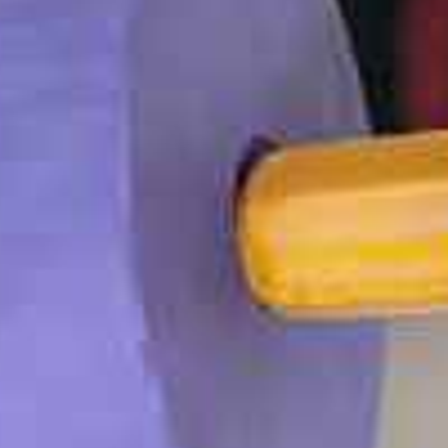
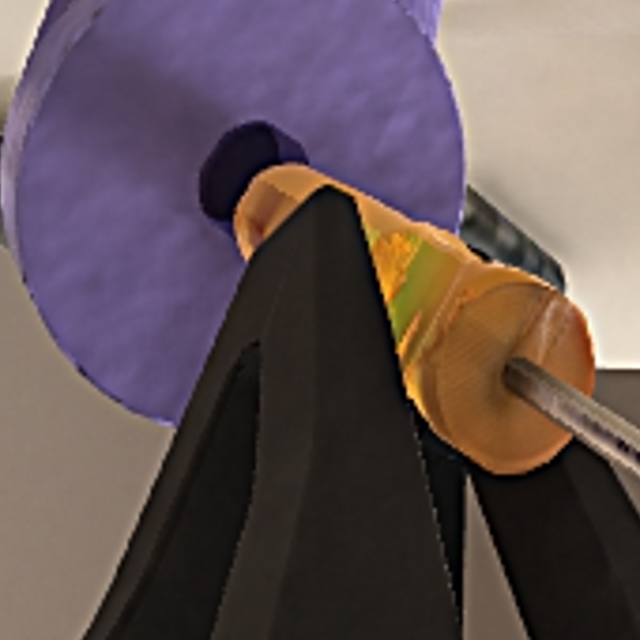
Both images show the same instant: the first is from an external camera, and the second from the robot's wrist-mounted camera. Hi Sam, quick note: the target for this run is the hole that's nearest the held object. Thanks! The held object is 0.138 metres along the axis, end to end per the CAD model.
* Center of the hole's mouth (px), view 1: (267,224)
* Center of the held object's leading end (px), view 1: (256,236)
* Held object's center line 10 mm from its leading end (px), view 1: (385,225)
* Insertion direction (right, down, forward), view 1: [-0.92, 0.08, 0.39]
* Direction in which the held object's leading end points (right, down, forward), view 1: [-0.92, 0.07, 0.38]
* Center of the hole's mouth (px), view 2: (255,182)
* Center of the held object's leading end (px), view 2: (280,215)
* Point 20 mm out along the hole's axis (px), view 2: (317,224)
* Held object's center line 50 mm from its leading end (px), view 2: (494,360)
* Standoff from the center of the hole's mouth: 1 mm
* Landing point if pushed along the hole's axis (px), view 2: (277,214)
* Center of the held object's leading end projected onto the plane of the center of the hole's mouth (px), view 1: (247,237)
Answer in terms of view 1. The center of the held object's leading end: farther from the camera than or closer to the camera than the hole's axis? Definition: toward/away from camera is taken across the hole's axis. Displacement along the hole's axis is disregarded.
Closer
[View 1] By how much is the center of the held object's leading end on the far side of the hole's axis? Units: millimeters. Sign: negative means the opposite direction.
-5
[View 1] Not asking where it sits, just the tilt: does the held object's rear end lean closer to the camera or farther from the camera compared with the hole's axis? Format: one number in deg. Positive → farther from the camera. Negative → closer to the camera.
+1
